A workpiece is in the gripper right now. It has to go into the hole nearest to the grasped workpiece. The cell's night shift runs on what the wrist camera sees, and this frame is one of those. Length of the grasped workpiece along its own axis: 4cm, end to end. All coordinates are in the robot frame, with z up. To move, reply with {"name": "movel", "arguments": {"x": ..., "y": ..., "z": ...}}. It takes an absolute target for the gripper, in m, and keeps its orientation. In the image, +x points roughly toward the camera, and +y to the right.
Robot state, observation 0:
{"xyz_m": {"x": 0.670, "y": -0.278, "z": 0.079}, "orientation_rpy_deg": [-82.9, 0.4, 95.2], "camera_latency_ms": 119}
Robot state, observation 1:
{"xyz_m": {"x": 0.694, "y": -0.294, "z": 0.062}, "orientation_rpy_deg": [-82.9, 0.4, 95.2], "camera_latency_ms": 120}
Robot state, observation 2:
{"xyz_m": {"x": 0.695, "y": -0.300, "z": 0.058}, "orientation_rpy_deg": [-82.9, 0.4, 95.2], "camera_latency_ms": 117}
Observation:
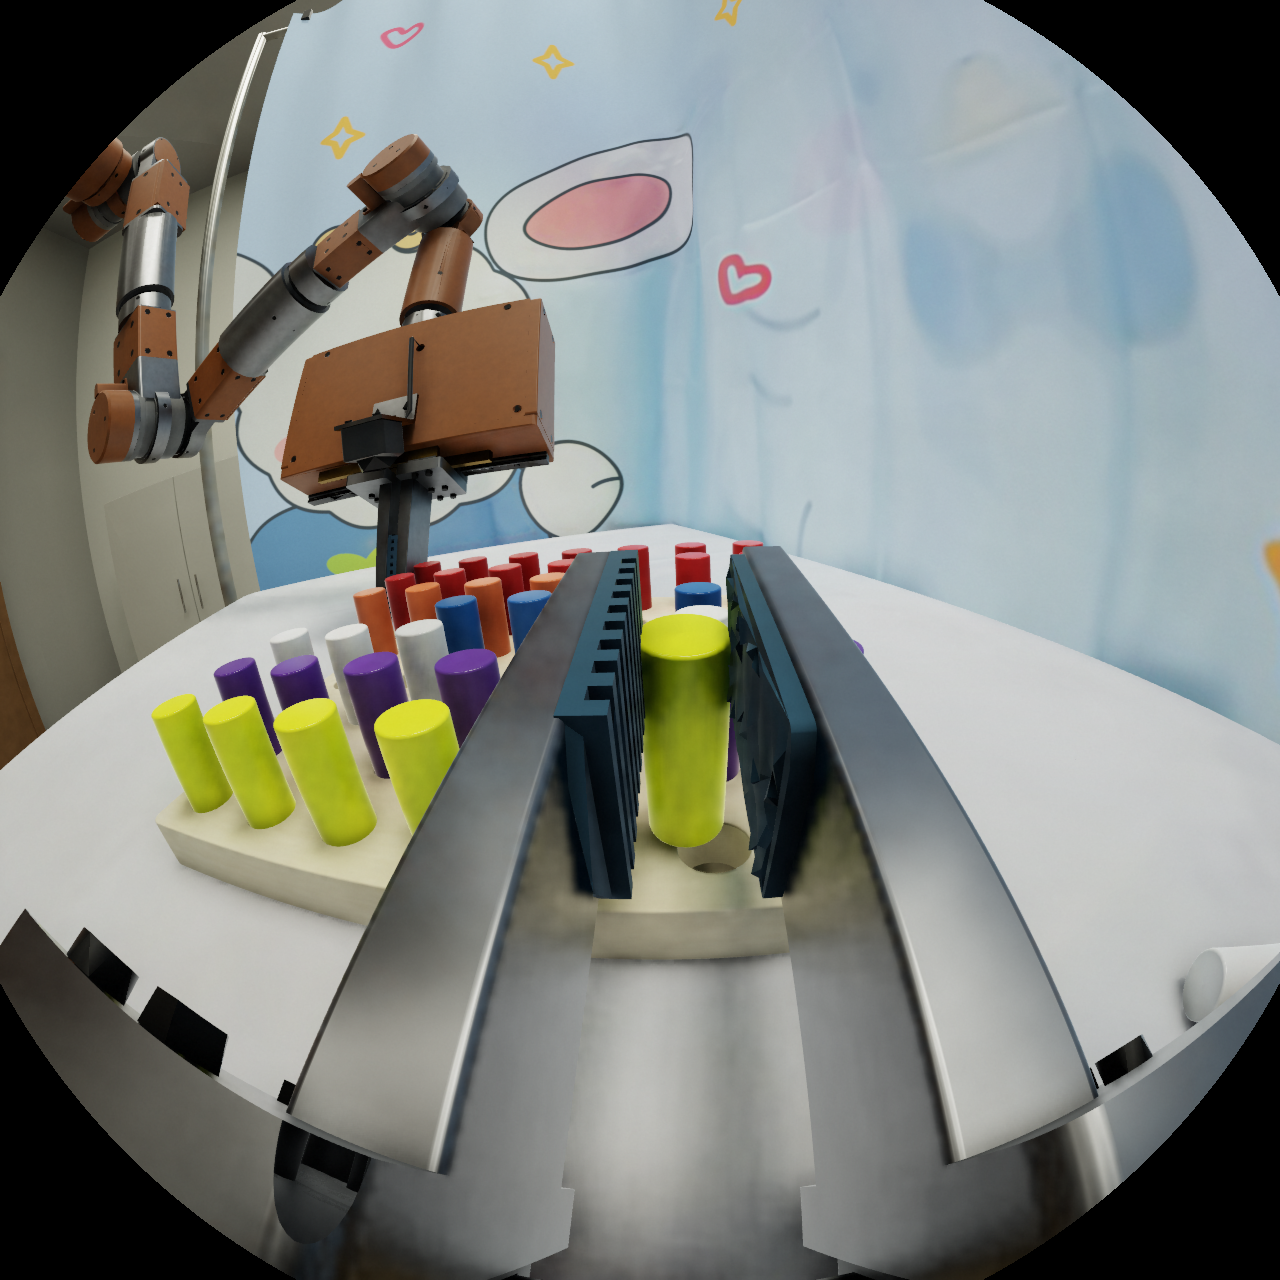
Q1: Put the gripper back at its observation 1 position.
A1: {"name": "movel", "arguments": {"x": 0.694, "y": -0.294, "z": 0.062}}
